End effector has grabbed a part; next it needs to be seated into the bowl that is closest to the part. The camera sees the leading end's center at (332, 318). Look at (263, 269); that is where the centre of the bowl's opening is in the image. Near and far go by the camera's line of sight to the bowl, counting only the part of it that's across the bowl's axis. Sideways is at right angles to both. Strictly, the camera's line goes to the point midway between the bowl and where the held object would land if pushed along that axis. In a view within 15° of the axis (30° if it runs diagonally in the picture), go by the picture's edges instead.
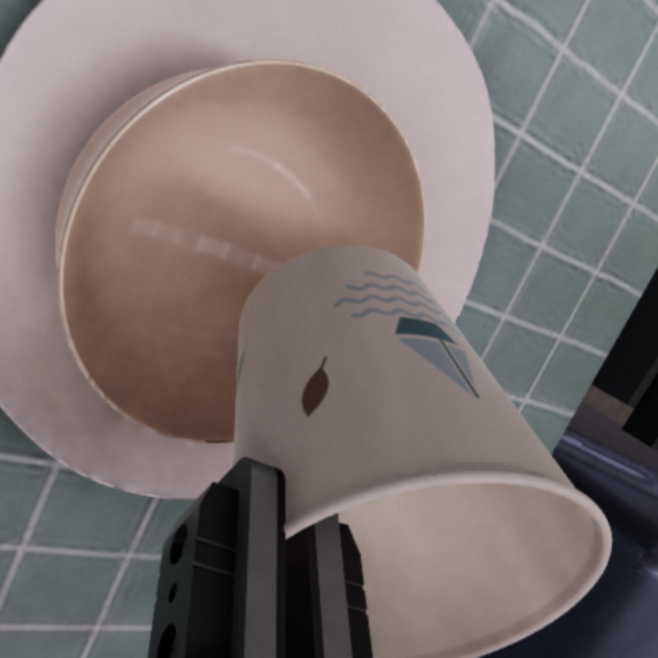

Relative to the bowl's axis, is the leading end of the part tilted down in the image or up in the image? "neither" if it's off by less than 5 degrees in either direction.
Up
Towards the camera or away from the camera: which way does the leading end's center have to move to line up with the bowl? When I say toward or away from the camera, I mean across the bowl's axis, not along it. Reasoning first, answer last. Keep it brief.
Leading end at (332, 318), bowl at (263, 269)
Gap along the axis ≈ 23.1 mm
Pushed straight in, it lands at (292, 287)
Its miss has a component of 34.1 px away from the camera
Scale that way ≈ 2.79 px/mm
Offset = 34.1 / 2.79 = 12.2 mm
=> Towards
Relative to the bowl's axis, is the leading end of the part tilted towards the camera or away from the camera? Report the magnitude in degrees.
2 degrees away
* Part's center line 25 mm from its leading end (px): (353, 386)
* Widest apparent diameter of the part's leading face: 188 px
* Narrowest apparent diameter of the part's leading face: 136 px
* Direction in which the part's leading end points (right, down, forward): [-0.11, -0.63, 0.77]
